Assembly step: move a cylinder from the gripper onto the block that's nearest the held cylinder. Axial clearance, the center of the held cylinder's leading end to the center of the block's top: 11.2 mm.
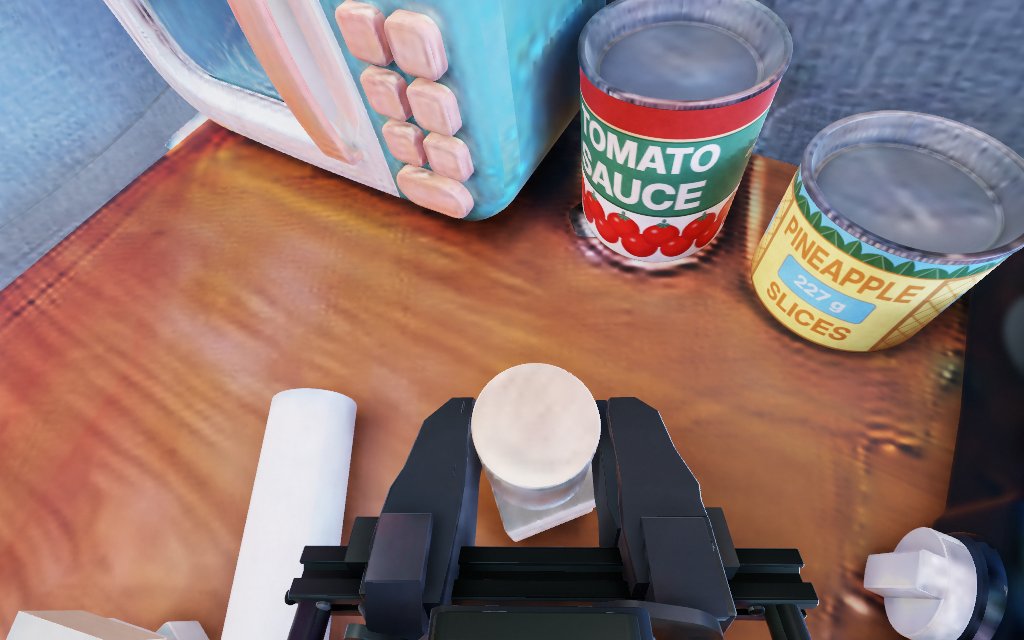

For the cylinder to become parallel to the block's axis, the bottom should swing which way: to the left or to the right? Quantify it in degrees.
right, 4°

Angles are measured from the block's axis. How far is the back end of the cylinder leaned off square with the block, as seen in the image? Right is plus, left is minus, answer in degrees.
4°

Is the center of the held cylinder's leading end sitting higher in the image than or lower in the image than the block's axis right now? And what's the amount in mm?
0 mm

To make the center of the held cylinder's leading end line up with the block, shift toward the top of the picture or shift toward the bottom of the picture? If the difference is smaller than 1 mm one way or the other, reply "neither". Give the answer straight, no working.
neither
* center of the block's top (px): (538, 465)
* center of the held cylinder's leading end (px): (535, 454)
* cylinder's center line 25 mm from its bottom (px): (535, 427)
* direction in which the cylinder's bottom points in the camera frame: [0.04, 0.50, 0.87]
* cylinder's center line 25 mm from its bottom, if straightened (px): (528, 427)
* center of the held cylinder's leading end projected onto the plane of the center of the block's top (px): (538, 464)
